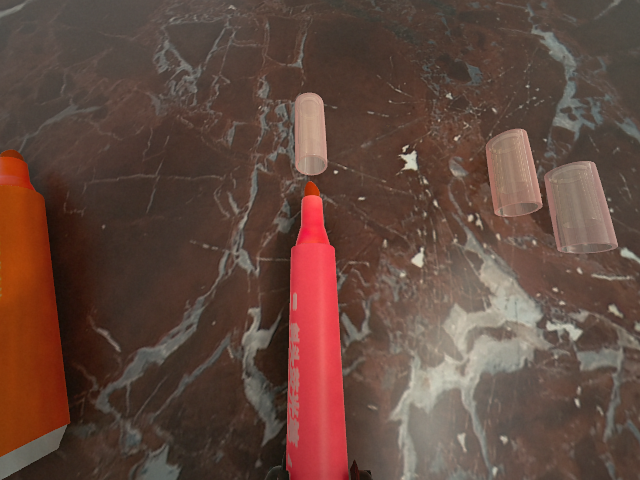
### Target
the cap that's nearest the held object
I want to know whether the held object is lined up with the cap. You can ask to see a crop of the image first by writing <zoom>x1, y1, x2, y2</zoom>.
<zoom>190, 90, 380, 280</zoom>
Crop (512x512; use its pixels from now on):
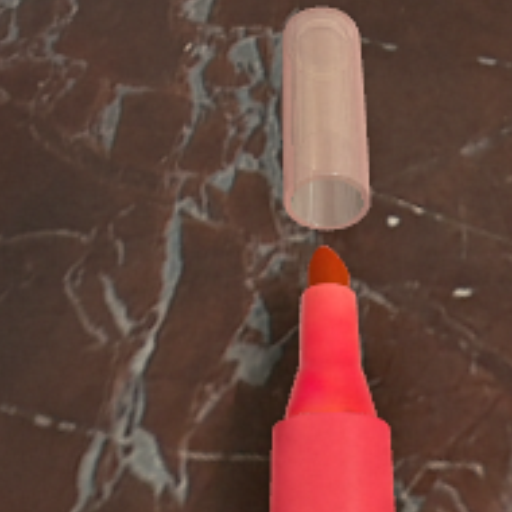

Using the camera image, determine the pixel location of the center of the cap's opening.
[327, 204]

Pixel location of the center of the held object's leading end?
[327, 255]

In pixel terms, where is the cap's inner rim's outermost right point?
[361, 203]

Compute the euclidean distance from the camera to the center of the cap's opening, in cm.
9.5 cm

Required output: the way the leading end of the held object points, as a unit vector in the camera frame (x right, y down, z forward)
[-0.03, -0.94, 0.35]

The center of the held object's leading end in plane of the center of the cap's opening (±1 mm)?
No

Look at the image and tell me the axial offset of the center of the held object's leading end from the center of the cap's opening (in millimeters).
15 mm

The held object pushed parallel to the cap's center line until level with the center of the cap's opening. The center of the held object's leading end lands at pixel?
[324, 169]

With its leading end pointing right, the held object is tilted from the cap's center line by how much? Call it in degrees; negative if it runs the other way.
1

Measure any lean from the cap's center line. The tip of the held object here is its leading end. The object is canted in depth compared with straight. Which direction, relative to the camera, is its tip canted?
Away from the camera

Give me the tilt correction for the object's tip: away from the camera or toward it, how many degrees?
Toward the camera, 3°

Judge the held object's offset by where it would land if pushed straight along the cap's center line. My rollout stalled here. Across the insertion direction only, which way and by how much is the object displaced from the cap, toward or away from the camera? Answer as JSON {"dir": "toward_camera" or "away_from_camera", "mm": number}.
{"dir": "toward_camera", "mm": 8}
